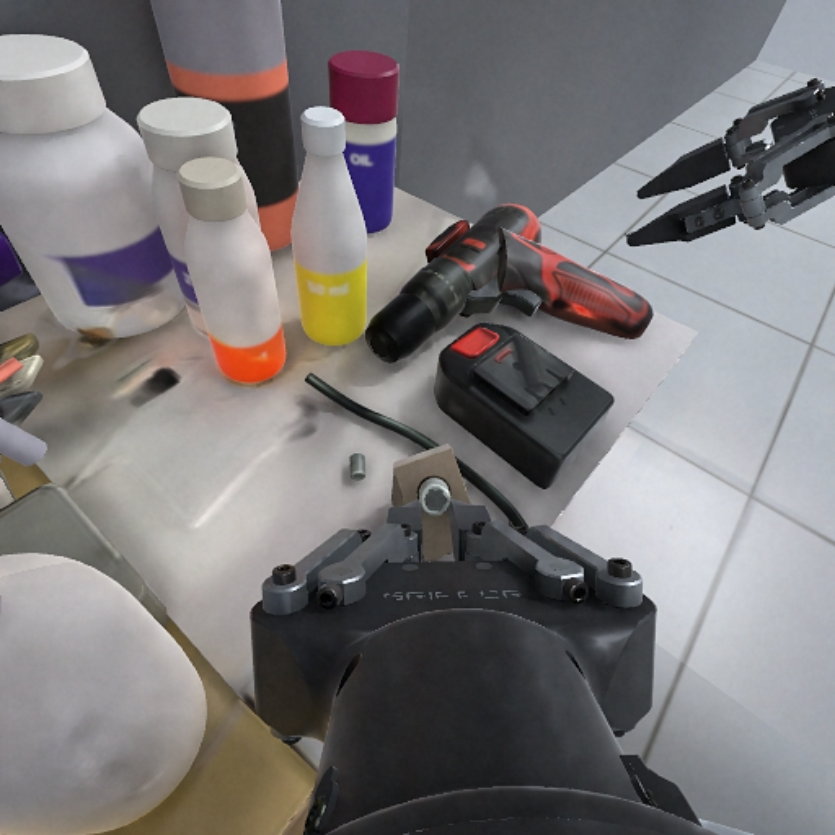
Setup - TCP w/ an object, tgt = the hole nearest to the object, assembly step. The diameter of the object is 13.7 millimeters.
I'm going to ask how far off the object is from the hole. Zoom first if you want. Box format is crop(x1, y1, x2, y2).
crop(350, 450, 520, 620)
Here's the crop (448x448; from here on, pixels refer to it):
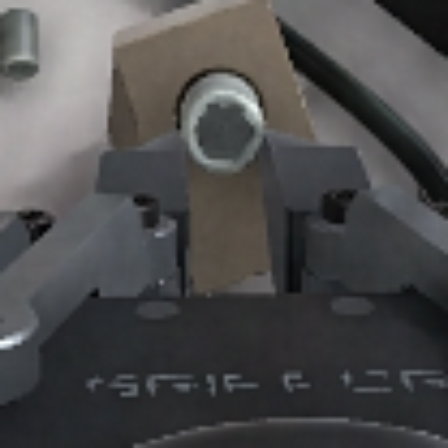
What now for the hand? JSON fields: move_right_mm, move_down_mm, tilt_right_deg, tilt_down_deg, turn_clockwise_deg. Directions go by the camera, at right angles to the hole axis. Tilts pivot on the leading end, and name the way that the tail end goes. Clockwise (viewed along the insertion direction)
{"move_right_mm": 0.3, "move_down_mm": 1.5, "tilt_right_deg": 1, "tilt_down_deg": -2, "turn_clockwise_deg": 0}
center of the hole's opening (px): (219, 112)
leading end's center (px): (220, 111)
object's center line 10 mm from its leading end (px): (221, 123)
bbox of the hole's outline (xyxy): [174, 66, 265, 157]
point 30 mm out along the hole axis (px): (228, 144)
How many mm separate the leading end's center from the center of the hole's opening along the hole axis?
Can't tell exactly when looking along the axis: about 0 to 13 mm. A look from the side would help.
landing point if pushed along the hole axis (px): (218, 104)
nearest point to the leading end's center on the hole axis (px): (222, 120)
